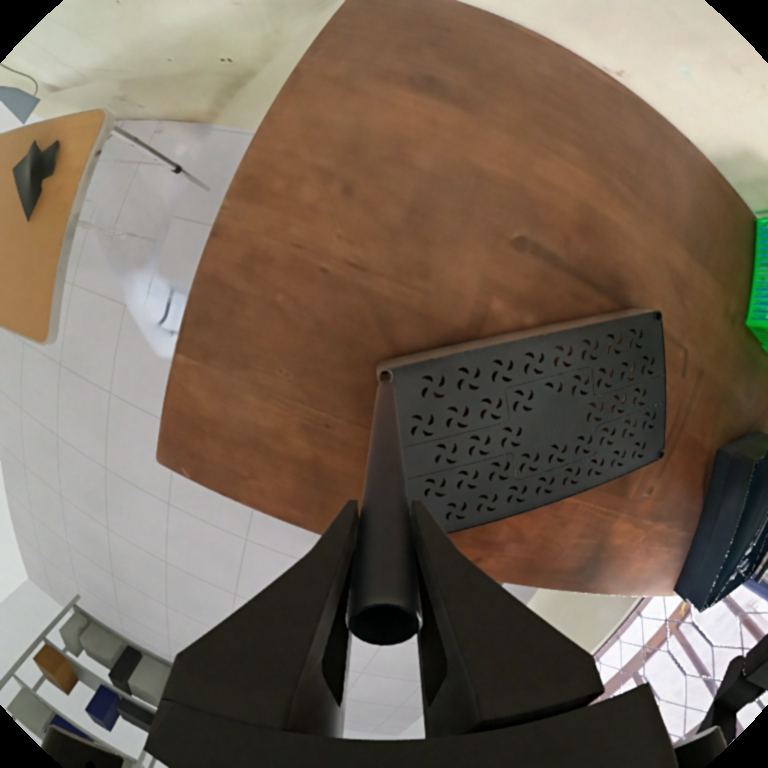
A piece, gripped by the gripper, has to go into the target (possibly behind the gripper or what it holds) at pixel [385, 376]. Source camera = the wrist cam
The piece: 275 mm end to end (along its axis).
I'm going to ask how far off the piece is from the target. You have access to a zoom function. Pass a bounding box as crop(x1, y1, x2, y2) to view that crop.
crop(340, 330, 440, 430)
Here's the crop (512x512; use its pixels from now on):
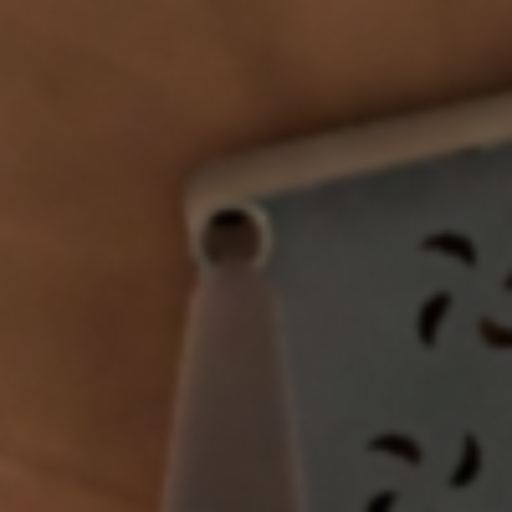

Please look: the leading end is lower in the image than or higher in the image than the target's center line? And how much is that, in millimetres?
lower, 4.3 mm

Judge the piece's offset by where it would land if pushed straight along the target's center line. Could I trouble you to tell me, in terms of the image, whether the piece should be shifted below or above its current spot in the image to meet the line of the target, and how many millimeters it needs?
Above, 4.3 mm

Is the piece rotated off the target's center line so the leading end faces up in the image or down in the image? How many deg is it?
down, 1°

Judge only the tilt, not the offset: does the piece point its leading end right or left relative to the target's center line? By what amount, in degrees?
right, 1°

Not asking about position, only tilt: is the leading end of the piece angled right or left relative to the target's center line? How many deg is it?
right, 1°

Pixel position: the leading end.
(235, 291)

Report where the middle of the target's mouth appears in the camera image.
(231, 239)

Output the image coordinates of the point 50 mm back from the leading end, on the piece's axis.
(234, 347)

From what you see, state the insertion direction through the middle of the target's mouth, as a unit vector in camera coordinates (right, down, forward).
[-0.02, -0.18, 0.98]

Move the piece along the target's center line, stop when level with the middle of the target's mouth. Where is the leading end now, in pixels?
(231, 260)
